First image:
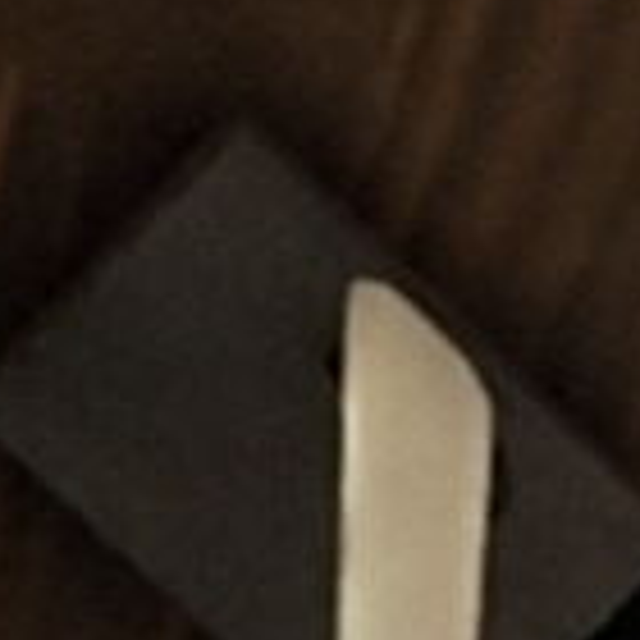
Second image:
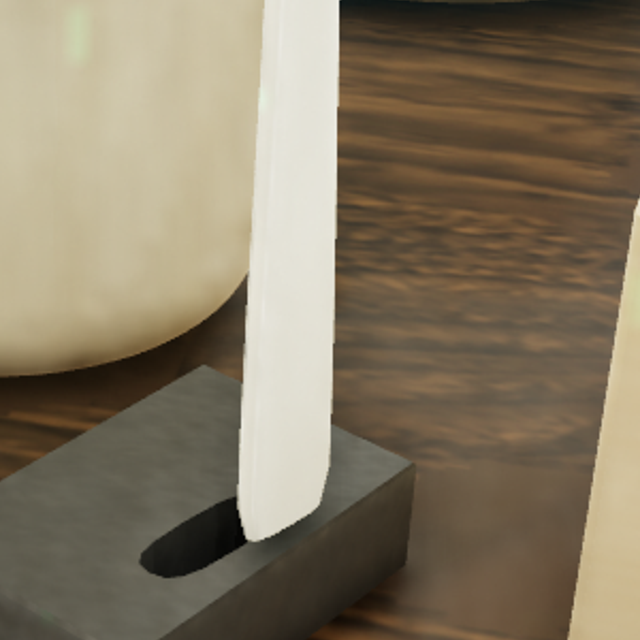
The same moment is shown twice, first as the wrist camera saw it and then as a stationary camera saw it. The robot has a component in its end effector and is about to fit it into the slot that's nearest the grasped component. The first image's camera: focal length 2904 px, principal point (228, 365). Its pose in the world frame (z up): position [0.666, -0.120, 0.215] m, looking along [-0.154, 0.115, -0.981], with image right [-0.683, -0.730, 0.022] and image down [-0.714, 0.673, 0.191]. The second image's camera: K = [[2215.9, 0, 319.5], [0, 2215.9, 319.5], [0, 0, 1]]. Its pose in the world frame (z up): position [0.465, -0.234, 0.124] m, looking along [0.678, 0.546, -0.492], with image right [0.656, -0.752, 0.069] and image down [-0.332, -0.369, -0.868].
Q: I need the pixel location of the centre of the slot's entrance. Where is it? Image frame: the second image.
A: (211, 534)

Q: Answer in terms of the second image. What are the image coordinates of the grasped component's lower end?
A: (283, 520)

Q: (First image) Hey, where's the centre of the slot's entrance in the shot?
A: (420, 427)

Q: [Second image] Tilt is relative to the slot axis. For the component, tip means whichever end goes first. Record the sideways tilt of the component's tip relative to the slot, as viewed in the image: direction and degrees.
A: Right, 2°

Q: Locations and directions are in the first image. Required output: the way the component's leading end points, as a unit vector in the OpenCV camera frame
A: [0.07, -0.21, 0.97]

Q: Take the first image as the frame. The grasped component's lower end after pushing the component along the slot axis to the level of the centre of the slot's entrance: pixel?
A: (419, 333)

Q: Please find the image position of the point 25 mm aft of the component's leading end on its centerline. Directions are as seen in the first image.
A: (418, 407)

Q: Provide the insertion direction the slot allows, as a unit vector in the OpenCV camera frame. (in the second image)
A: [-0.07, 0.87, 0.49]

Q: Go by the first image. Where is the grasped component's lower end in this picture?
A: (421, 337)

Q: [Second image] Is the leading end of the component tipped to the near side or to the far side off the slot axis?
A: Near side

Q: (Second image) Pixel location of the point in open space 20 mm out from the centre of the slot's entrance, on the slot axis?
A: (220, 379)

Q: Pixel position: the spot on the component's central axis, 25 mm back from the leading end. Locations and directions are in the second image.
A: (290, 313)

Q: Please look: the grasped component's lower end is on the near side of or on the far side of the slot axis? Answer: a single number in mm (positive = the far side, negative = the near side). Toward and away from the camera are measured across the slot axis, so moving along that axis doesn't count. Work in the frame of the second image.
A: 1.1

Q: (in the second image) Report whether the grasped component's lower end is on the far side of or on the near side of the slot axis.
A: Far side

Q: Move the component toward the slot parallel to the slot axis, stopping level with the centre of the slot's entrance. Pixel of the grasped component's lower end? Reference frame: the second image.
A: (282, 533)

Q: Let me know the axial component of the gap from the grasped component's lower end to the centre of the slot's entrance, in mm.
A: 1.8 mm

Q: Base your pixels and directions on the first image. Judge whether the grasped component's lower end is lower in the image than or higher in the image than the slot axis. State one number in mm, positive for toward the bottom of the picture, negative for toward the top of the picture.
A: -7.8
